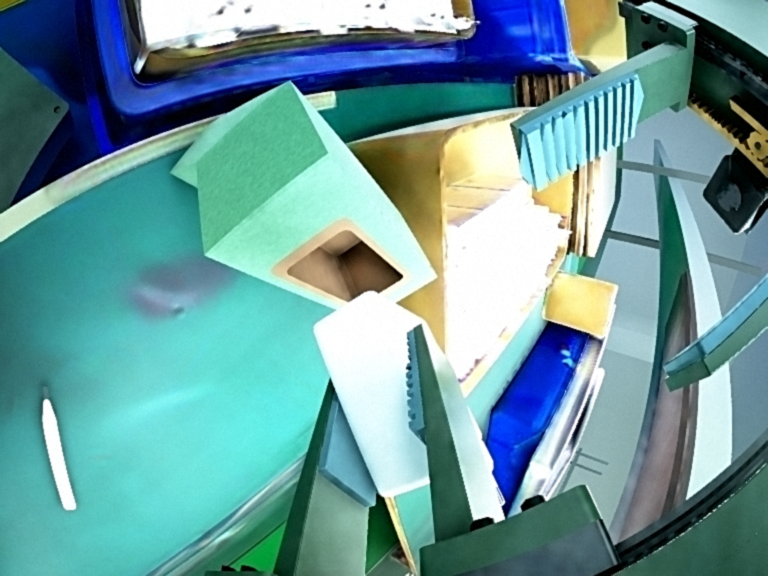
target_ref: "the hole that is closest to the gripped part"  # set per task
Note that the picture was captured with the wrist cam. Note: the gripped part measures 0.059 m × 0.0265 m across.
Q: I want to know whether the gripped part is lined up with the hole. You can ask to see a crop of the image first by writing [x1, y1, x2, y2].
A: [210, 130, 490, 410]
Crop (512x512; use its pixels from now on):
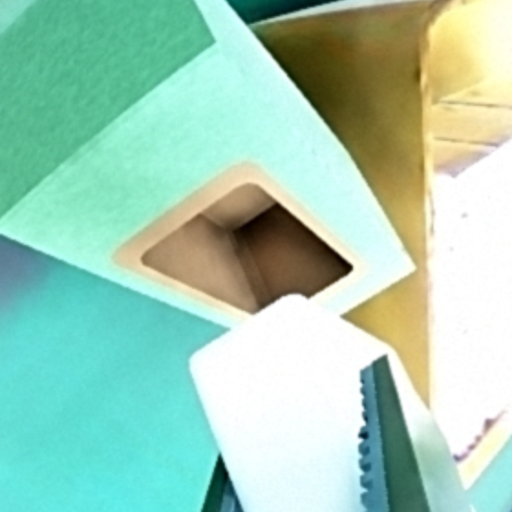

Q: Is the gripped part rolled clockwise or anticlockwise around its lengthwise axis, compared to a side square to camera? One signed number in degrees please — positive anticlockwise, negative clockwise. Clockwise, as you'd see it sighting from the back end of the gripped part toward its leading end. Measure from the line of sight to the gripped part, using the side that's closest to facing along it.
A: 19

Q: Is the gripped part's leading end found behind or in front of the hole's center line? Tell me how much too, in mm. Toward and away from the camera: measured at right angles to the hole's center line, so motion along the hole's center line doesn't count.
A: In front, 2.9 mm

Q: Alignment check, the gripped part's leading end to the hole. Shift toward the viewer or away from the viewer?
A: Away

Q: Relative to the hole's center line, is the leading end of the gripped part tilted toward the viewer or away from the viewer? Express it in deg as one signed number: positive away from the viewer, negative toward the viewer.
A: 1
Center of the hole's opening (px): x=261, y=265
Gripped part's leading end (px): x=302, y=348
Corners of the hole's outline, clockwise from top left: x=133, y=260, x=249, y=177, x=357, y=269, x=269, y=323
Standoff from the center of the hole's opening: 25.0 mm
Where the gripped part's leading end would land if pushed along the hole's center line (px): x=261, y=258
